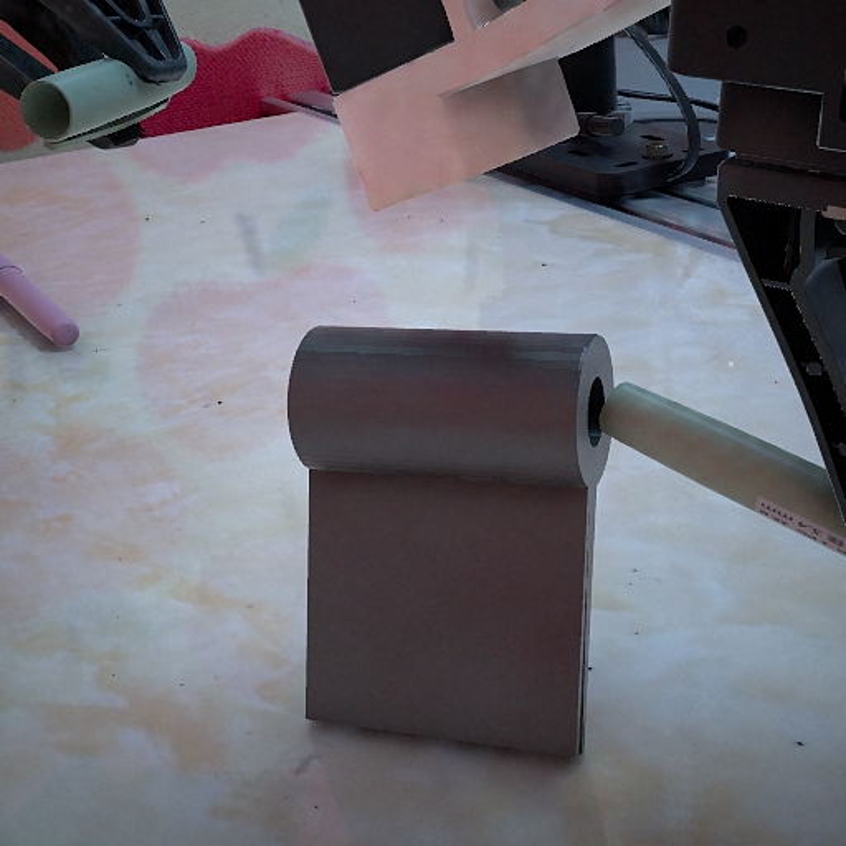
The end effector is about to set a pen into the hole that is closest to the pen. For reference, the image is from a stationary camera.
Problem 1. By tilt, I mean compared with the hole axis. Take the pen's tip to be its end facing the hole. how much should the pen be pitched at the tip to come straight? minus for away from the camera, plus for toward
+4°
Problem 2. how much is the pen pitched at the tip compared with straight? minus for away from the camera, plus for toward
-4°
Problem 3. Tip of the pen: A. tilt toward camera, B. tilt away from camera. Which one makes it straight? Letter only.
A
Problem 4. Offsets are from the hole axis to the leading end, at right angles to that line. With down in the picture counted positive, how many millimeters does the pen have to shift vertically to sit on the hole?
1.4 mm
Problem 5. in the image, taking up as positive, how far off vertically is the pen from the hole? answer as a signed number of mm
+1.4 mm
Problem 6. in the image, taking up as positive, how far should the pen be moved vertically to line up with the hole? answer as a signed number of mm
-1.4 mm
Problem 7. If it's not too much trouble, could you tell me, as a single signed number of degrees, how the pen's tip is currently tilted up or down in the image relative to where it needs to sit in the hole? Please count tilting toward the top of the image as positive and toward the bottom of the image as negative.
+22°
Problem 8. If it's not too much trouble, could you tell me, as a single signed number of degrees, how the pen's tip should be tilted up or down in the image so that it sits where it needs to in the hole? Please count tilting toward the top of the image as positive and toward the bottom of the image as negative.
-22°
